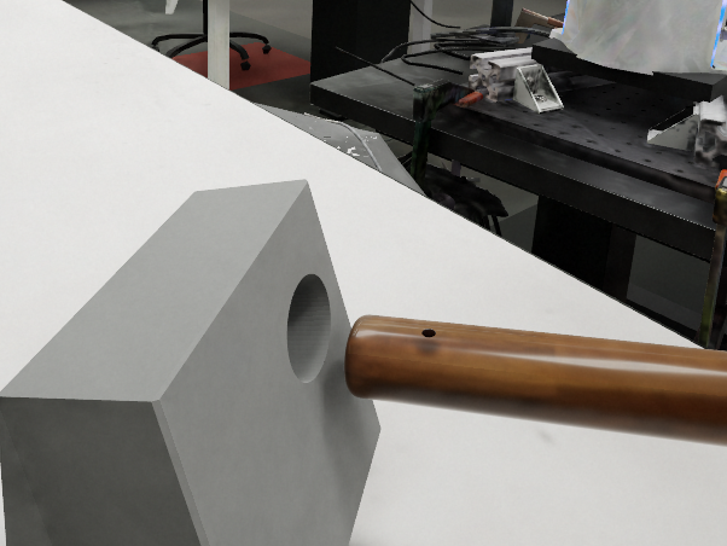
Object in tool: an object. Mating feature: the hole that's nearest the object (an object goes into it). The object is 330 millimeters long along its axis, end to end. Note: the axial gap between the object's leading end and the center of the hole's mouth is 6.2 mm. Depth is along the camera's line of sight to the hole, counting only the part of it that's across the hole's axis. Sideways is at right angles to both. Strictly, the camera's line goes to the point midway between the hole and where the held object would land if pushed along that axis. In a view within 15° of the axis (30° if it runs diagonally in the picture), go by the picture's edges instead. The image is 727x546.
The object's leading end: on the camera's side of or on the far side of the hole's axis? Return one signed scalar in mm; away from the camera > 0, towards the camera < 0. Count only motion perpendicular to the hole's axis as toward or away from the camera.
5.1
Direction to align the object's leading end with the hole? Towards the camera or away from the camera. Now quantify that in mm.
5.1 mm towards
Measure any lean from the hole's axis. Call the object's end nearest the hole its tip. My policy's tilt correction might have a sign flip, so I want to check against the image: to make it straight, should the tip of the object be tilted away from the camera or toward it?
The tip should be tilted away from the camera.
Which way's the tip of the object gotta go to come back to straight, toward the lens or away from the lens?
Away
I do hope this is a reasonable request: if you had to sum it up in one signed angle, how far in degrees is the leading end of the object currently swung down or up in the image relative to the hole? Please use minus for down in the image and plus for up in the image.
+6°
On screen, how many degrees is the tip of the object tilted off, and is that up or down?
6°, up
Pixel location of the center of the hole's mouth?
(310, 325)
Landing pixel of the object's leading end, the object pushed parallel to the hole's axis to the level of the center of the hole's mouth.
(321, 353)
